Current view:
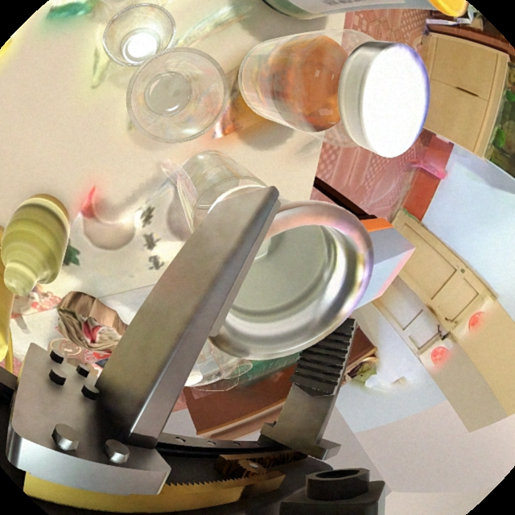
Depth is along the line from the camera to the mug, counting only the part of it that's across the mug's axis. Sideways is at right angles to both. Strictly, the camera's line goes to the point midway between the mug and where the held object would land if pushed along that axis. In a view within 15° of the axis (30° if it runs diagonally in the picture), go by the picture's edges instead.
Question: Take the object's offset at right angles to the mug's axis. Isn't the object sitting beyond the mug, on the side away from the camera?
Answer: No

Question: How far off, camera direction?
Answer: 18.9 mm too close to the camera.

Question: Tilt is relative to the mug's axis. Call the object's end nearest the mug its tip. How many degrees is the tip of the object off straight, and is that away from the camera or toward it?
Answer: 14°, away from the camera
